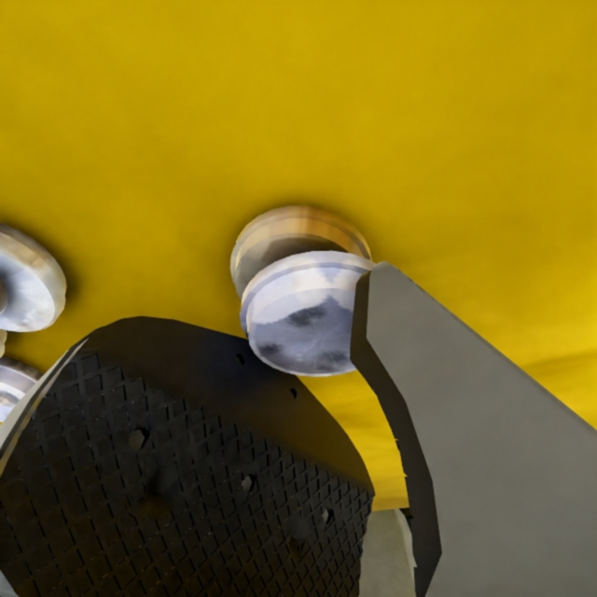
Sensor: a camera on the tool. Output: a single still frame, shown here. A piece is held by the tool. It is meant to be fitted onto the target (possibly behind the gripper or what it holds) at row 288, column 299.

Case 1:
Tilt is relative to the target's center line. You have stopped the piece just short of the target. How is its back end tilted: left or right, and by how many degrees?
Right, 6.4°
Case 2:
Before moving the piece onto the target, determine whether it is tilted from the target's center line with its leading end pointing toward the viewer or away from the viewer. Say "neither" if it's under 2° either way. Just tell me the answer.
toward
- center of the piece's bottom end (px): (319, 306)
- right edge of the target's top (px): (365, 294)
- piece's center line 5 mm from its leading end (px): (321, 330)
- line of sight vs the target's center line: 41.7°
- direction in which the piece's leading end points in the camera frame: [-0.02, -0.75, 0.67]
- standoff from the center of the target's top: 4.6 mm
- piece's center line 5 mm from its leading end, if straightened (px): (318, 328)
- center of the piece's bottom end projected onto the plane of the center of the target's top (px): (320, 288)
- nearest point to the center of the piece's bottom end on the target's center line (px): (296, 306)
